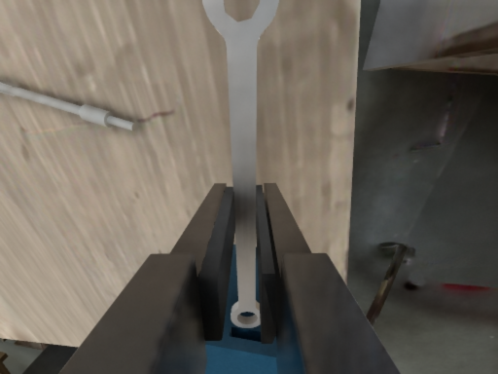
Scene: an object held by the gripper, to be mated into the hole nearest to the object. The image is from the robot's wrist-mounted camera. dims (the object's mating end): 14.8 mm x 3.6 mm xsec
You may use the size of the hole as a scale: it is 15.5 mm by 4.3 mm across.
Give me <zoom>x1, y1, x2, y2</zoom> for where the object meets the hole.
<zoom>170, 200, 330, 360</zoom>
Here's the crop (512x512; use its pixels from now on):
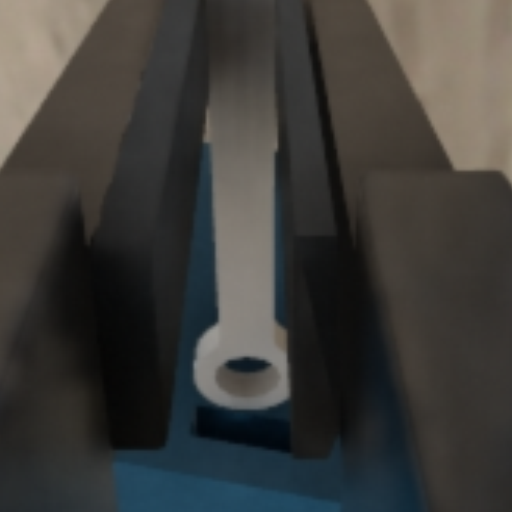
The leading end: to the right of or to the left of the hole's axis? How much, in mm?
0.5 mm right
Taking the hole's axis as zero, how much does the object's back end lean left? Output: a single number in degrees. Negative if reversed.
1
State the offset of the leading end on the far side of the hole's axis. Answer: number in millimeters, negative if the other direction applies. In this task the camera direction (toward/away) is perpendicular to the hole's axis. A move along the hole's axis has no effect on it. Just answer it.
2.8
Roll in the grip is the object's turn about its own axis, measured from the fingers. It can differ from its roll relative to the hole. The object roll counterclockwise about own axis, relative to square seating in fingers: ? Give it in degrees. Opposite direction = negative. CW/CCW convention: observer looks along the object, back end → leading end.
0
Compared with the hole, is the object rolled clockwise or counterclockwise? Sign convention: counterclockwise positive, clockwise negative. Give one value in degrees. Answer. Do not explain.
9
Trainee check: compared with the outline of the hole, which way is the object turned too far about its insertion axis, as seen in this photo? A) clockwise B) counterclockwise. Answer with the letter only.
B
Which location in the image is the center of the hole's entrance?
[244, 429]
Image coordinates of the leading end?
[248, 397]
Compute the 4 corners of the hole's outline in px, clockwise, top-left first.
[195, 405], [300, 422], [296, 454], [188, 435]
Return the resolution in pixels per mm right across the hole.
6.9
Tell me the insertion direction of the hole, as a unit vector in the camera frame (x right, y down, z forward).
[0.00, 0.90, 0.43]
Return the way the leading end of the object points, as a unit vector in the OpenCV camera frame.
[0.01, 0.90, 0.44]
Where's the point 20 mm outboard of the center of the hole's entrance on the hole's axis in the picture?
[244, 337]
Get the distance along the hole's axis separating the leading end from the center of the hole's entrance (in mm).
2.8
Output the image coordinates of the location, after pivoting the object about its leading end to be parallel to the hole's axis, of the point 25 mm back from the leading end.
[248, 277]
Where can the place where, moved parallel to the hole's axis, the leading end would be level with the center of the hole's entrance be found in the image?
[248, 409]
